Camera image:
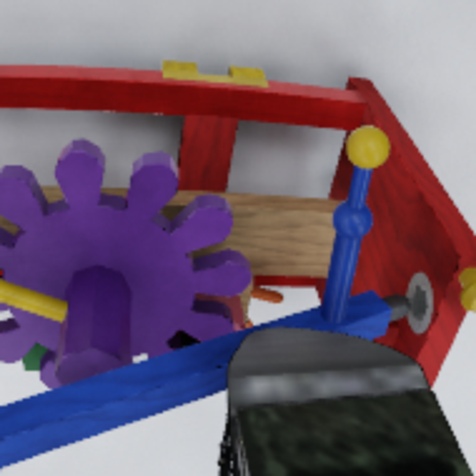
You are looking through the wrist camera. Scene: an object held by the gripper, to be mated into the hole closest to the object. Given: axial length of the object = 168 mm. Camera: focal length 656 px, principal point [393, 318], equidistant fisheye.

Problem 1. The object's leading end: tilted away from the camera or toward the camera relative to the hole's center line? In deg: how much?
Away, 12.5 degrees
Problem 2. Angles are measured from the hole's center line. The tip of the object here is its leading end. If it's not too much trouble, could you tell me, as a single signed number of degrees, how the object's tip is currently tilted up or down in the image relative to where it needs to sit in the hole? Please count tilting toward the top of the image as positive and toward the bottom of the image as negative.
+15.2°
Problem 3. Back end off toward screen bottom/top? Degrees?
Toward screen bottom, 15.2°
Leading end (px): [406, 303]
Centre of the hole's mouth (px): [420, 303]
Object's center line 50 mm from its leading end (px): [216, 365]
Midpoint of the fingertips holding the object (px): [257, 348]
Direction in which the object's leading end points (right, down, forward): [0.78, -0.26, 0.57]
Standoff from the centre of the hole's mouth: 3.9 mm
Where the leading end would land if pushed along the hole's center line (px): [420, 303]
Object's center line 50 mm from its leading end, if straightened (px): [196, 300]
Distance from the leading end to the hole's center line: 0.3 mm
